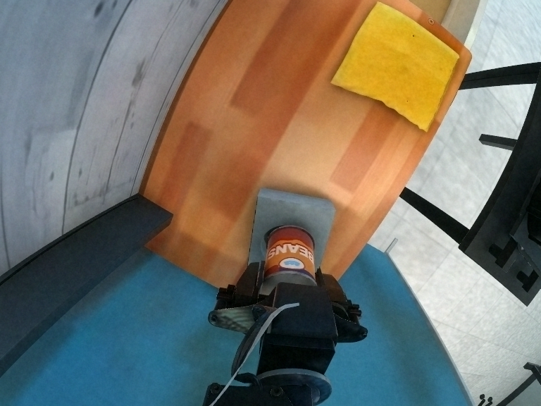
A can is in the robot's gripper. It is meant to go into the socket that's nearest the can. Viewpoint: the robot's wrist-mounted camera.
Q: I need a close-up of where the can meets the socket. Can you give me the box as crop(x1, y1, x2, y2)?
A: crop(240, 190, 340, 290)
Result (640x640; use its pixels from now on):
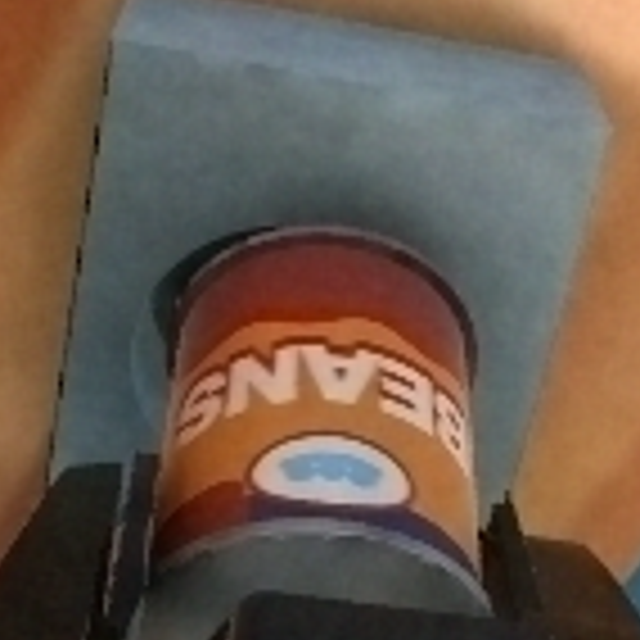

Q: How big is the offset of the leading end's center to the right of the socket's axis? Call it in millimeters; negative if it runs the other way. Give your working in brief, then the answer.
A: Leading end at [321, 353], socket at [283, 367]
Gap along the axis ≈ 4.9 mm
Pushed straight in, it lands at [321, 337]
Its miss has a component of 37.1 px right
Scale that way ≈ 6.73 px/mm
Offset = 37.1 / 6.73 = 5.5 mm
Final answer: +5.5

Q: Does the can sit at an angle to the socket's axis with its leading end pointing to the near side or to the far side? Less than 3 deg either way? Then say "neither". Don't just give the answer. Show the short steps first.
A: Leading end at [321, 353]
30 mm back along its center line: [316, 499]
If it were straight, that would be at [320, 462]
The difference has a component of 39.4 px to the far side
At about 6.52 px/mm, that's 39.4 / 6.52 = 6.0 mm
Its tail end leans asin(6.0 / 30) = 12° that way, so its leading end points to the near side
Final answer: Near side

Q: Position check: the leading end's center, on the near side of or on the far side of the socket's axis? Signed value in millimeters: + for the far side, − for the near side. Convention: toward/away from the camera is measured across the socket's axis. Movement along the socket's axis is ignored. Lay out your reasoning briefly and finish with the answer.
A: Leading end at [321, 353], socket at [283, 367]
Gap along the axis ≈ 4.9 mm
Pushed straight in, it lands at [321, 337]
Its miss has a component of 30.7 px to the near side
Scale that way ≈ 5.97 px/mm
Offset = 30.7 / 5.97 = 5.1 mm
Final answer: -5.1
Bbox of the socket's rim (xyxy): [131, 226, 436, 496]
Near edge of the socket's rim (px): [287, 226]
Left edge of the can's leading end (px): [166, 347]
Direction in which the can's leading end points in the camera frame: [0.09, -0.50, 0.86]
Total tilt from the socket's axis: 12 deg
